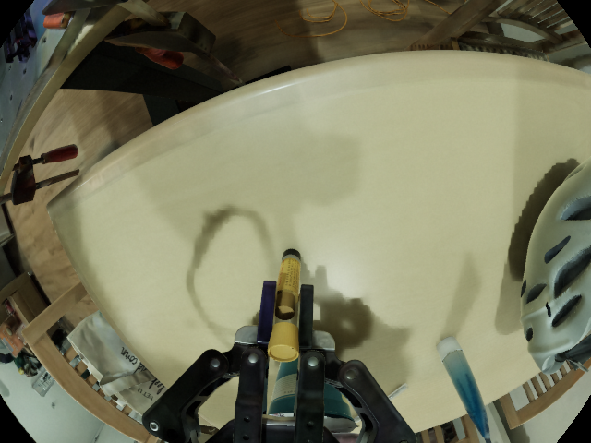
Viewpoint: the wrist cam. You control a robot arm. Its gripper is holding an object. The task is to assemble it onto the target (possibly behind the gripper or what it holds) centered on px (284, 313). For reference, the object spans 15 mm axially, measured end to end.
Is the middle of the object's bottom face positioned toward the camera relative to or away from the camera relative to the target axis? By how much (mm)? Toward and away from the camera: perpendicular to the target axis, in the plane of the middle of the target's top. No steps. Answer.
Away, 0.2 mm
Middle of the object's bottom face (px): (285, 331)
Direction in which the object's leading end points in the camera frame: [0.03, -0.40, 0.92]
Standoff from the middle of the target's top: 13.4 mm
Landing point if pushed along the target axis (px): (287, 313)
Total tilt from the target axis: 2°
